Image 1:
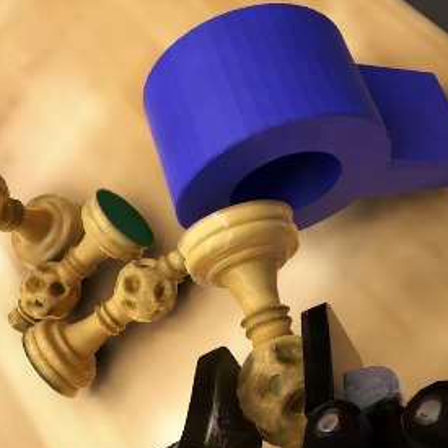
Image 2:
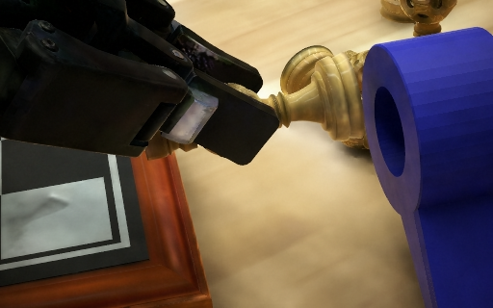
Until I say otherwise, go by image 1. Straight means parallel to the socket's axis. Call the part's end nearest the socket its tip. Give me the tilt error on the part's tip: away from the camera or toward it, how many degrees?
Toward the camera, 4°
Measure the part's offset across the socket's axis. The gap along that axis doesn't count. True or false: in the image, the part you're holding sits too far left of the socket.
True
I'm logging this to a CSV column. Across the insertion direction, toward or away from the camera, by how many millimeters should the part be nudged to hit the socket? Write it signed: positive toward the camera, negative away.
-3.7
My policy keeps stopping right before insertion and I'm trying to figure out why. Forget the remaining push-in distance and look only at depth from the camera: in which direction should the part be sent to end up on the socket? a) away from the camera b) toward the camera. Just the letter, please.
a
